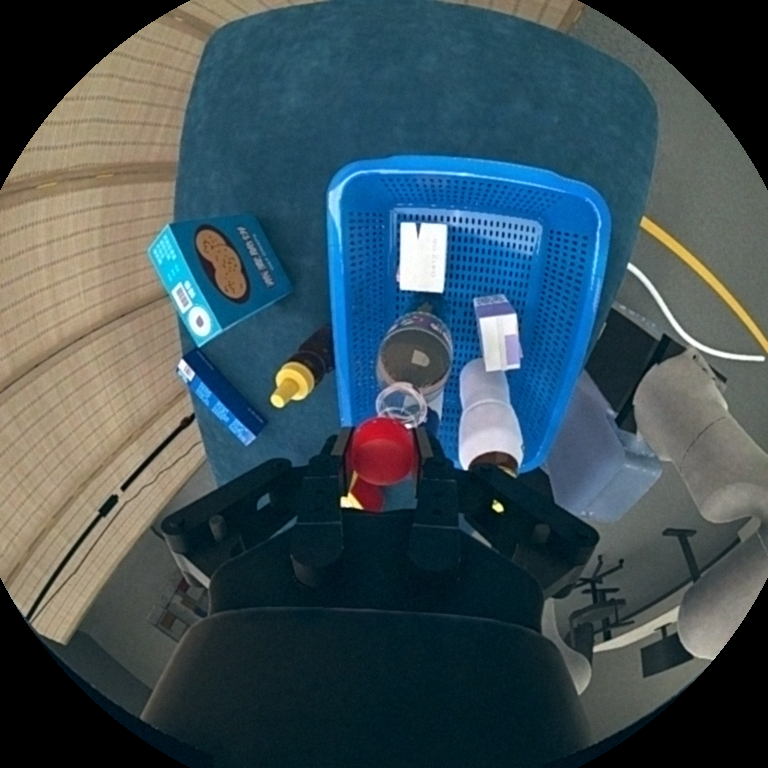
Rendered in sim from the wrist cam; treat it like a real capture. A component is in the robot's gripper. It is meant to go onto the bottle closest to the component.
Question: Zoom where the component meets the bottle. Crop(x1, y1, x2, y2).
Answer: crop(300, 360, 450, 510)
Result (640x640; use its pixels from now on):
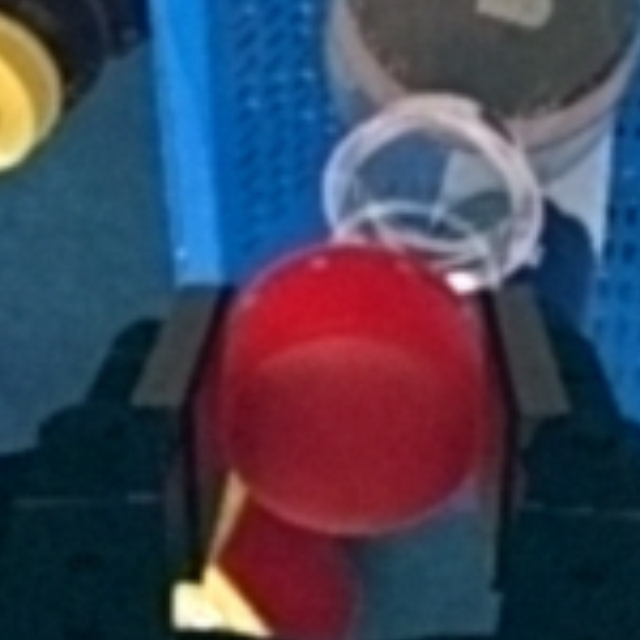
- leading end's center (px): [354, 354]
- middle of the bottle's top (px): [411, 274]
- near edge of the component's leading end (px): [382, 245]
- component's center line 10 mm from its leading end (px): [352, 402]
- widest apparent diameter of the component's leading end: 255 px
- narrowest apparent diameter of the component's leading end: 211 px
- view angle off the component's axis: 33 degrees
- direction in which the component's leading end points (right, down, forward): [0.01, -0.37, 0.93]
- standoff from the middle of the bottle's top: 26 mm
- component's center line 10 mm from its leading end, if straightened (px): [335, 412]
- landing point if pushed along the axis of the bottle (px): [395, 227]

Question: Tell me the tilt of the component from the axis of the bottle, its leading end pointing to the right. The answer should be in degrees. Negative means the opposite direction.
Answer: -9

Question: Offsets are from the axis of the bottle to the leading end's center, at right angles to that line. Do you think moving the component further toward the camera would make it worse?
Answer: Yes

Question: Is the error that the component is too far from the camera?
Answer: No

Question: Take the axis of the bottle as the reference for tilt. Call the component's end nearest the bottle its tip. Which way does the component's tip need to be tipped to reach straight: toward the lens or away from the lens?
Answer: Toward the lens, by 12°.
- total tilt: 15 degrees
